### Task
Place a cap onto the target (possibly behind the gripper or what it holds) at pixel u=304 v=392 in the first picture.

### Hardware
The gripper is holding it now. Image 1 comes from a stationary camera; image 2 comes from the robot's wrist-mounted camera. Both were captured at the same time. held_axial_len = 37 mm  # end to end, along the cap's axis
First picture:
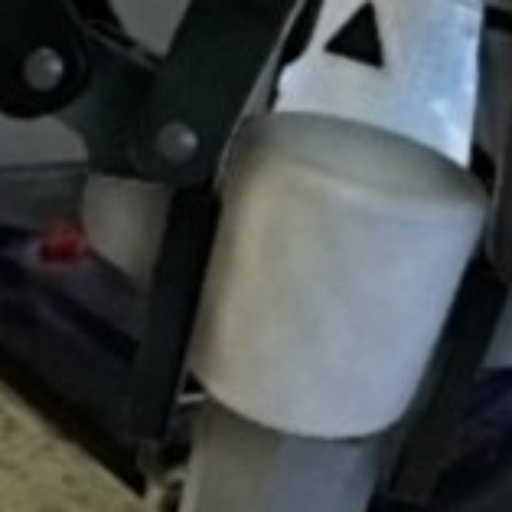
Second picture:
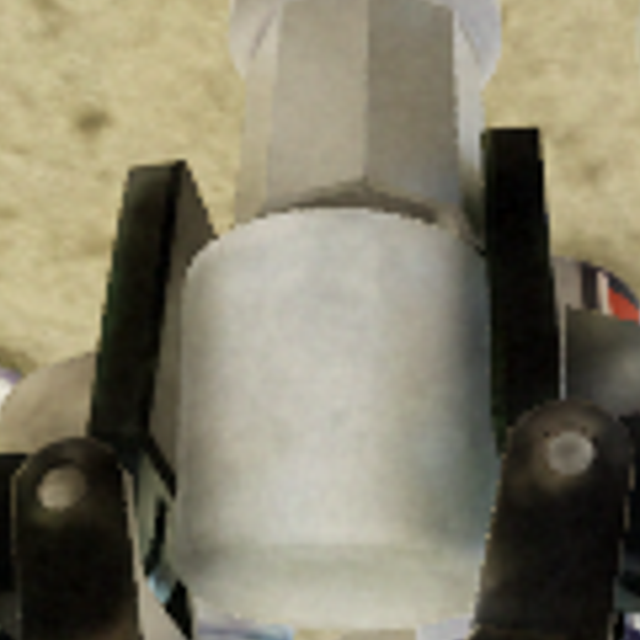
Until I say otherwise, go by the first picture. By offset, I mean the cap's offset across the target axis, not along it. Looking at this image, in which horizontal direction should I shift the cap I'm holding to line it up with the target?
To the right.
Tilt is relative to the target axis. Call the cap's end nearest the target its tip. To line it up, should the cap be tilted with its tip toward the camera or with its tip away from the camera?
Tilt it 8° with its tip toward the camera.
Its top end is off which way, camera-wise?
Toward the camera.
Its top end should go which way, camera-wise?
Away from the camera.
